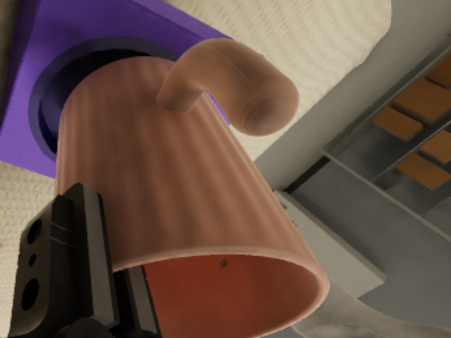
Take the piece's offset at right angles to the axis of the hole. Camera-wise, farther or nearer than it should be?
Nearer

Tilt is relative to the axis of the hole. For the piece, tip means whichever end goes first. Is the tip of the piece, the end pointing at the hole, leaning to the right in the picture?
No

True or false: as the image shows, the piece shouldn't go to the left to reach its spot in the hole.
False

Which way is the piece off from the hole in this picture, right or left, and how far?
Right, 10 mm

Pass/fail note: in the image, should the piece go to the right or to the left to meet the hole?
To the left
